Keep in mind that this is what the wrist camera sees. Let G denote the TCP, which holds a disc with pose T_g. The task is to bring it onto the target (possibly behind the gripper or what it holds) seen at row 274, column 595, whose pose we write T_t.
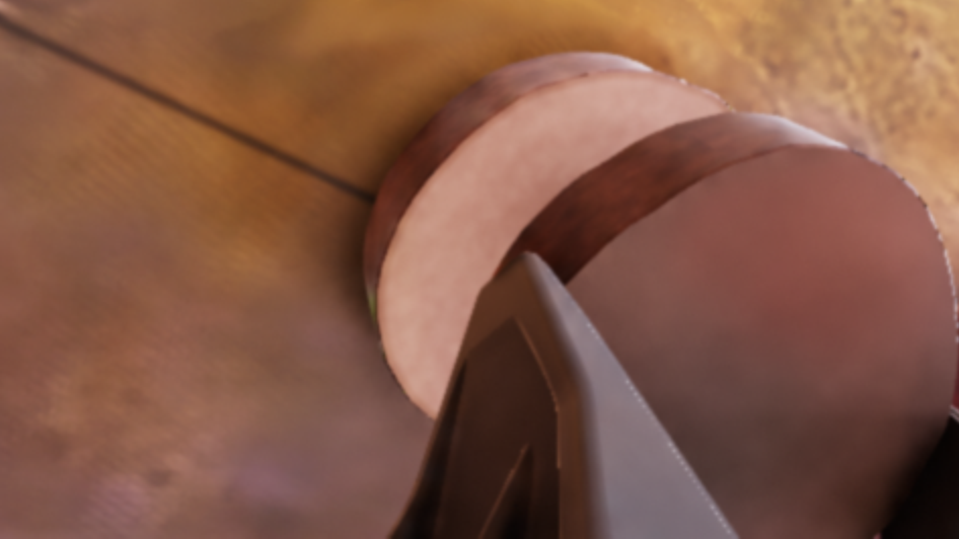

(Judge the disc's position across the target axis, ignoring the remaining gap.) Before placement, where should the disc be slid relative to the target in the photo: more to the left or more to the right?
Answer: It should be slid more to the left.
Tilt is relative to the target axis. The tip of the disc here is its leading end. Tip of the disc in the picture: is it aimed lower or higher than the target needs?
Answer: higher
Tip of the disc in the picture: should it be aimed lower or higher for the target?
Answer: lower
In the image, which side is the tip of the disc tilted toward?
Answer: Right
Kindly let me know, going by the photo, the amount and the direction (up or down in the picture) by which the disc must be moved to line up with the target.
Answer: Up, 2.0 mm
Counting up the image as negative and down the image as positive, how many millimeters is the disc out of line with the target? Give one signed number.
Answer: +2.0 mm
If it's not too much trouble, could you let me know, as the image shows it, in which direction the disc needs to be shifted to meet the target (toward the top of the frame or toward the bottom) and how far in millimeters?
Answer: Toward the top of the frame, 2.0 mm
